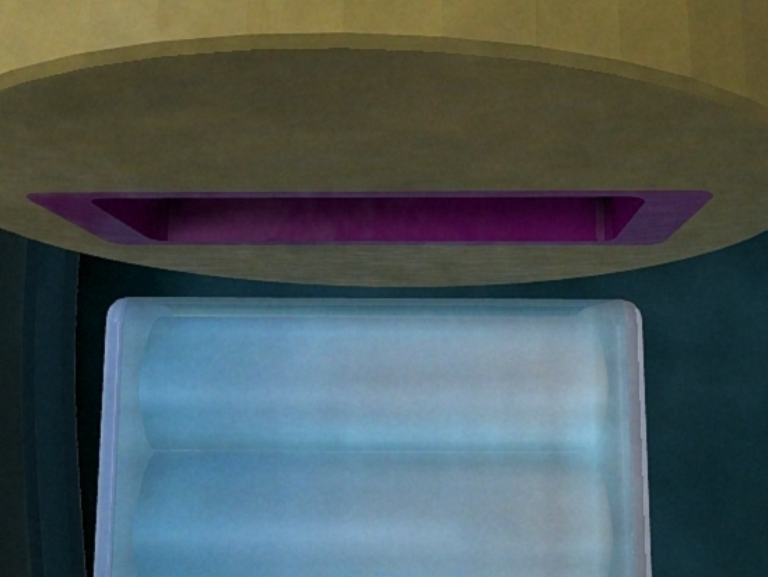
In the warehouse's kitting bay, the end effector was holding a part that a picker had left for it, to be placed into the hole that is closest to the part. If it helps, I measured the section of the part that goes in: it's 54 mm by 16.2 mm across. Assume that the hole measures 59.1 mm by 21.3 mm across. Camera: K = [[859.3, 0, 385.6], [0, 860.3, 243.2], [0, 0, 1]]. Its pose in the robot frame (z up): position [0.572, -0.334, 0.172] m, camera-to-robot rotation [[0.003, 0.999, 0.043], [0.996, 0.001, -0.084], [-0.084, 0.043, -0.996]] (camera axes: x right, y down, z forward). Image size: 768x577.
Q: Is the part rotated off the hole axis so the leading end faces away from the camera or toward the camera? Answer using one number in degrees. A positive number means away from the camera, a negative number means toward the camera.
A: -3

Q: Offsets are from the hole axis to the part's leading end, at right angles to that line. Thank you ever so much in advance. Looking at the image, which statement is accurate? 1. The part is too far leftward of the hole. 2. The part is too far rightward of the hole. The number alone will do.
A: 2

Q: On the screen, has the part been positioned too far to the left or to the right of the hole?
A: It has been positioned too far to the right.

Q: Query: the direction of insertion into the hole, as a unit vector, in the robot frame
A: [-0.97, 0.00, -0.25]

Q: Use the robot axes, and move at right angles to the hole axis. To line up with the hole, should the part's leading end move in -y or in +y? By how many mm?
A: 1.3 mm -y

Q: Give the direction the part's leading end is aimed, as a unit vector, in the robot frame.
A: [-0.98, -0.01, -0.19]

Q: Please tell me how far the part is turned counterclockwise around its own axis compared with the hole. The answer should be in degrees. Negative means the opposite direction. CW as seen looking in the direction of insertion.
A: -5

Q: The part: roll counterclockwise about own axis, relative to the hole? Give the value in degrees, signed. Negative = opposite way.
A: -5

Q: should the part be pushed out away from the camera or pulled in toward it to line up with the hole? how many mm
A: pushed out away from the camera, 4.3 mm

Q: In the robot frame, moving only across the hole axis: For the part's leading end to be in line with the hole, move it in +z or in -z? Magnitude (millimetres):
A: 4.0 mm -z

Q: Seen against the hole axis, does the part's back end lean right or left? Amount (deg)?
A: 1° right
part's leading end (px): (375,301)
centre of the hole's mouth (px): (369,221)
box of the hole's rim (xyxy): [83, 196, 649, 241]
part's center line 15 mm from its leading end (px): (374,442)
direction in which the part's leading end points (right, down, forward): [0.00, -0.99, 0.15]
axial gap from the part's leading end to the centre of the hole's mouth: 9.9 mm
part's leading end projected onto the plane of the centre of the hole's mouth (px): (377,212)
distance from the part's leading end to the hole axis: 4.4 mm
